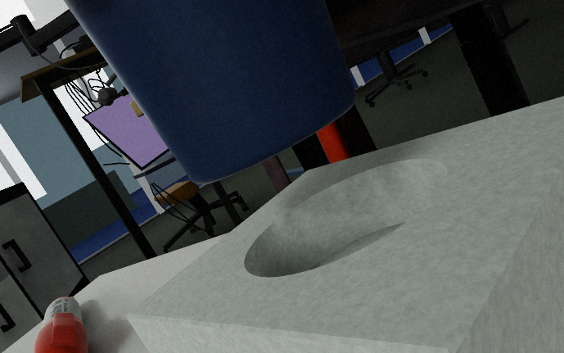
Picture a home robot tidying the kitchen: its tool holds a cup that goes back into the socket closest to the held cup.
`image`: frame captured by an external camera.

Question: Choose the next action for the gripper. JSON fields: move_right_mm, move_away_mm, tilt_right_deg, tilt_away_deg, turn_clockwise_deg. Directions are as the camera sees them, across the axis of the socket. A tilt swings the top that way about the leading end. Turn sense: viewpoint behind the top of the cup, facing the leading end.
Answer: {"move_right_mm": 6.9, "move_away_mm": -17.5, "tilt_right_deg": -1, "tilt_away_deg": 0, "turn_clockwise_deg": 0}
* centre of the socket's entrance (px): (338, 212)
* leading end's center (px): (275, 143)
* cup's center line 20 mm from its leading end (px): (245, 84)
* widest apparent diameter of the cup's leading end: 183 px
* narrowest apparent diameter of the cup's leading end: 20 px
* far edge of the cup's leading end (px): (272, 134)
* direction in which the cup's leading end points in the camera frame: [0.46, 0.86, 0.20]
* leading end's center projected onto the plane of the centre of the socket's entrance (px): (310, 208)
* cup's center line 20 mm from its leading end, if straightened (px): (244, 85)
